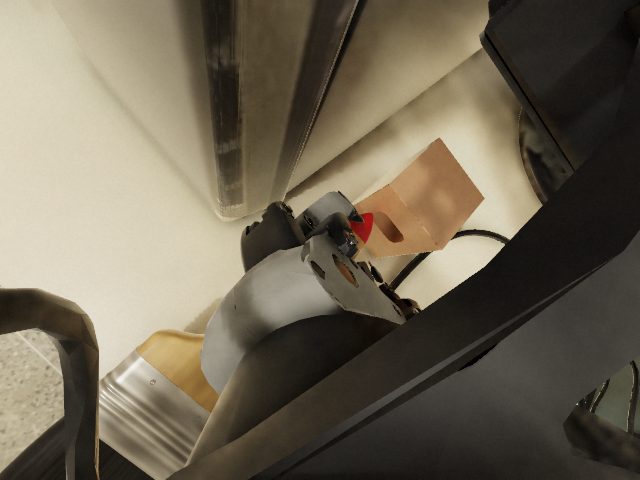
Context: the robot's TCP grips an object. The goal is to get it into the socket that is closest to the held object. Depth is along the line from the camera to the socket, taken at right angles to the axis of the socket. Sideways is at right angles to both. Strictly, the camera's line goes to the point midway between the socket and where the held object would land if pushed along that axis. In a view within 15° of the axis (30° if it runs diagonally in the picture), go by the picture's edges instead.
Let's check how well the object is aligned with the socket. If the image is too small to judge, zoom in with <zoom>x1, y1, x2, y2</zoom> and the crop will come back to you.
<zoom>330, 170, 430, 270</zoom>
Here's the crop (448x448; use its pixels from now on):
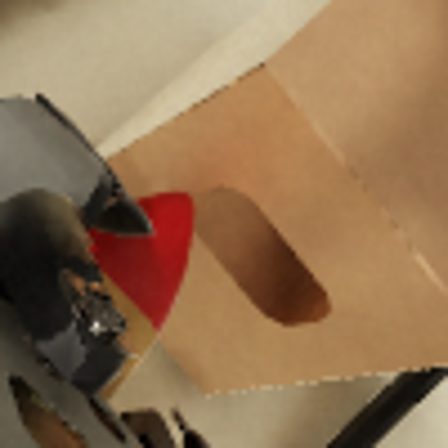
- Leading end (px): (185,197)
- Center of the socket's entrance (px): (255,258)
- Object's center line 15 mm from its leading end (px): (135,255)
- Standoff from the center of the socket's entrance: 0.9 mm
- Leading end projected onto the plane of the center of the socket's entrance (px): (189,193)
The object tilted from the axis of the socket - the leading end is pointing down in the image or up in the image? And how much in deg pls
4.7° up
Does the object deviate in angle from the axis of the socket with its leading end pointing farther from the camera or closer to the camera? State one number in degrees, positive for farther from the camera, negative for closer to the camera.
0.1
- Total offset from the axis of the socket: 15.9 mm
